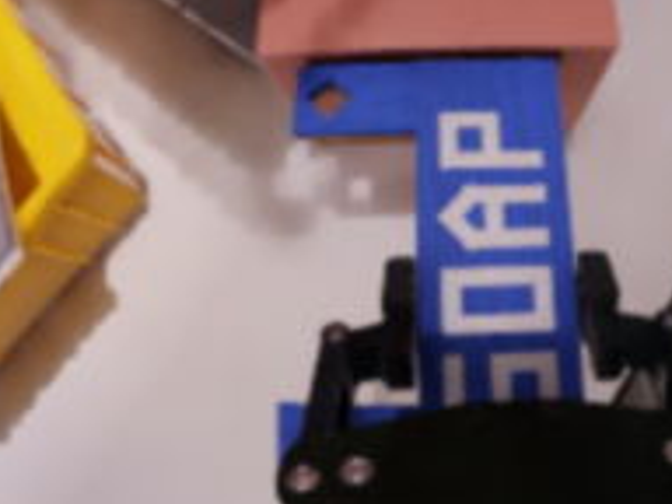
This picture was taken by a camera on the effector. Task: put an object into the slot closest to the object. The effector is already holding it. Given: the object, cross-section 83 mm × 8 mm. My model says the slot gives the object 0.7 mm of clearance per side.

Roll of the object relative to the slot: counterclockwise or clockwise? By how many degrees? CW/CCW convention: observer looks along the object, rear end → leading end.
Counterclockwise, 1°

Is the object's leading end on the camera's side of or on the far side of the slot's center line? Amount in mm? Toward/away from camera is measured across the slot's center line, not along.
Hard to tell from this view: somewhere between 8 mm to the camera's side and 3 mm to the far side. A closer look or another angle would help.

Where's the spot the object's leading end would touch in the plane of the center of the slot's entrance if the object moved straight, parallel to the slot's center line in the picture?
(426,58)

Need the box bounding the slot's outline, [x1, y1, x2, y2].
[304, 50, 565, 67]

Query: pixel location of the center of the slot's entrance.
(434,58)

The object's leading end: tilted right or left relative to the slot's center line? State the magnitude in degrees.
Right, 1°

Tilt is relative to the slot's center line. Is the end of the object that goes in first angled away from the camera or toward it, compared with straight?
away

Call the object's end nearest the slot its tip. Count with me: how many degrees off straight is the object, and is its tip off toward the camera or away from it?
7 degrees, away from the camera.

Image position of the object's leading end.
(426,66)
